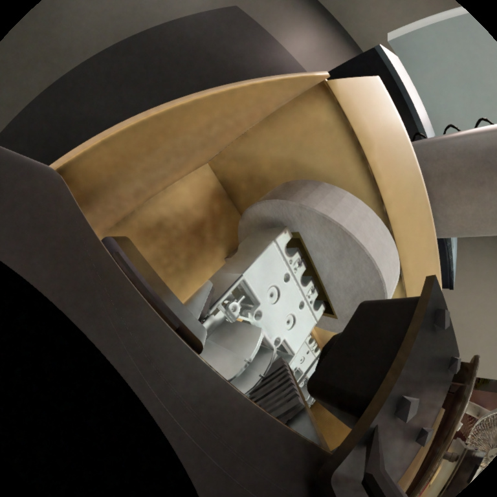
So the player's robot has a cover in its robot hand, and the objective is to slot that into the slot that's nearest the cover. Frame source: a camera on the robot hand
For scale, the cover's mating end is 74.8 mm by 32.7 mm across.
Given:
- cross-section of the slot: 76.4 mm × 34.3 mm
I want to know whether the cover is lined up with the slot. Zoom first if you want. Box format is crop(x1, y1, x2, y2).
crop(170, 150, 430, 410)
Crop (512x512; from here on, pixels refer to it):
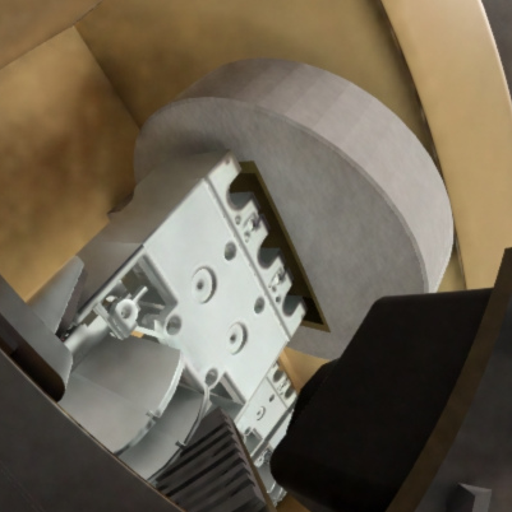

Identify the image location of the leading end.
(239, 238)

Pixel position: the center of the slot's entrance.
(260, 254)

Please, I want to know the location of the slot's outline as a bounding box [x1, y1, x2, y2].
[188, 172, 324, 325]

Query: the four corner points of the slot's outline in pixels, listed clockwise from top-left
(188, 175), (255, 172), (324, 325), (263, 310)

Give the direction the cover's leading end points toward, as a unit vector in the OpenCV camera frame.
[0.60, -0.59, 0.54]

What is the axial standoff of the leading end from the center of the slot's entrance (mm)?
4.4

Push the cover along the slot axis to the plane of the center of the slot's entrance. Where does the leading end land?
(246, 230)

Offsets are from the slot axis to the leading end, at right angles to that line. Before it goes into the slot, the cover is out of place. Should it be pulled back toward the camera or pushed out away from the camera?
Pushed out

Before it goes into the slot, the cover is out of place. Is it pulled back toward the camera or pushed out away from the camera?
Pulled back

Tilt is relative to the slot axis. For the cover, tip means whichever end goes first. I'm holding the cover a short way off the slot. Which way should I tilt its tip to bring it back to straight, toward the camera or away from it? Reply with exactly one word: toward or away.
toward

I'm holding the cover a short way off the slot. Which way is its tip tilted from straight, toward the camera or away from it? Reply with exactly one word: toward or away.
away

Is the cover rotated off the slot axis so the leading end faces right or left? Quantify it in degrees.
3 degrees left

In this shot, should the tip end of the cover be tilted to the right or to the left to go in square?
It should be tilted to the right.
